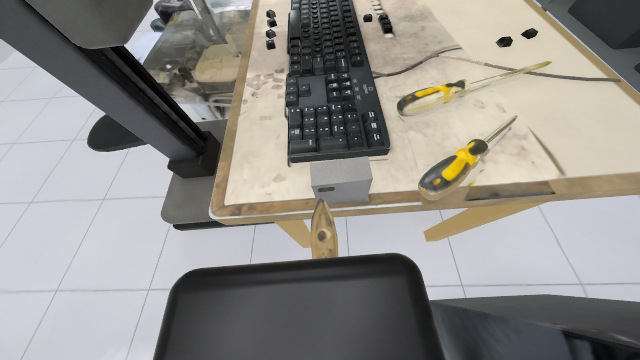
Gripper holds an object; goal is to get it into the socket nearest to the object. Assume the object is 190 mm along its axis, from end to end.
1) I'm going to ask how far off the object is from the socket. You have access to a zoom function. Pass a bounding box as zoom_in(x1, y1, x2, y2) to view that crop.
zoom_in(260, 180, 360, 280)
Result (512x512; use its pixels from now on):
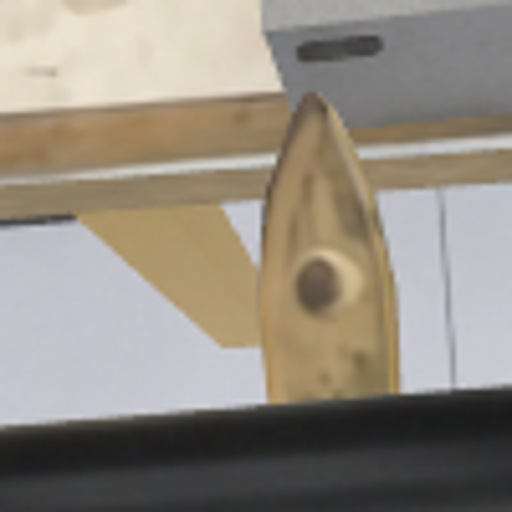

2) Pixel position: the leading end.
(312, 93)

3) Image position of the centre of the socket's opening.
(339, 49)

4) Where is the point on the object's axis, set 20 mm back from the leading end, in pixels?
(321, 207)

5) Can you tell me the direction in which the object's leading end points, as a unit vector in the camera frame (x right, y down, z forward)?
[-0.07, -0.92, 0.38]

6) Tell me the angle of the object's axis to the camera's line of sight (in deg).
73°

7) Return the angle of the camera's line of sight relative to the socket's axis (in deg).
66°

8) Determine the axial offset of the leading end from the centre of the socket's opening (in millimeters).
11.7 mm

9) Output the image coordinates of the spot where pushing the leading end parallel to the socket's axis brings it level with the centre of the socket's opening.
(307, 33)

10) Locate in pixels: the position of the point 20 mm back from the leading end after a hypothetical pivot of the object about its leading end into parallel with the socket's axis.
(321, 205)

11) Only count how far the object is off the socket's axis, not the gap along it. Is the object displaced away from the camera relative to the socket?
No

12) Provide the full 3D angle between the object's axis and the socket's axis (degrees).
4°

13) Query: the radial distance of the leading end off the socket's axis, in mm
10.2 mm
